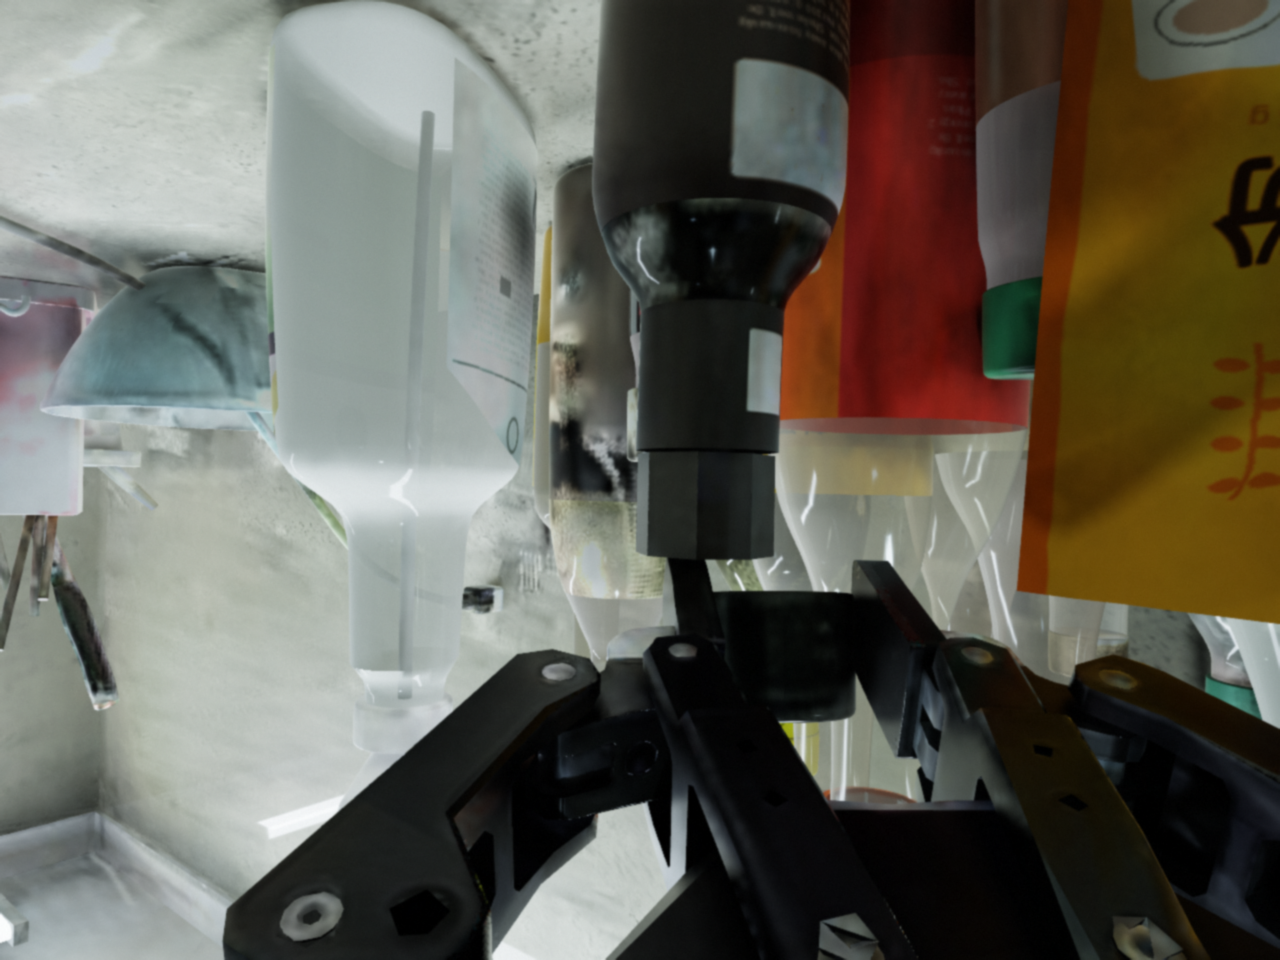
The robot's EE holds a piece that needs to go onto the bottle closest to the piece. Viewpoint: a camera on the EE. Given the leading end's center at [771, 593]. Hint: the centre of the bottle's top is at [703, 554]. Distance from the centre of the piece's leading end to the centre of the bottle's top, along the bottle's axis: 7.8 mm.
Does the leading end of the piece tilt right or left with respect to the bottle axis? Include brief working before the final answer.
Leading end at [771, 593]
20 mm back along its center line: [773, 692]
If it were straight, that would be at [769, 689]
The difference has a component of 3.5 px right
At about 4.93 px/mm, that's 3.5 / 4.93 = 0.7 mm
Its rear end leans asin(0.7 / 20) = 2° that way, so its leading end points left
Final answer: Left
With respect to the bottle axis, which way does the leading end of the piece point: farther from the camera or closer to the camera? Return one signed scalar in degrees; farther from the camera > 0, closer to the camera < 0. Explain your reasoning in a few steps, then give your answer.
Leading end at [771, 593]
20 mm back along its center line: [773, 692]
If it were straight, that would be at [769, 689]
The difference has a component of 3.6 px closer to the camera
At about 1.19 px/mm, that's 3.6 / 1.19 = 3.0 mm
Its rear end leans asin(3.0 / 20) = 9° that way, so its leading end points farther from the camera
Final answer: 9
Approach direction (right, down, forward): [0.02, -1.00, 0.01]
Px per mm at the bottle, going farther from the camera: 0.4
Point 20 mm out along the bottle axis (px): [701, 650]
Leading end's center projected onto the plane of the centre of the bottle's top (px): [772, 555]
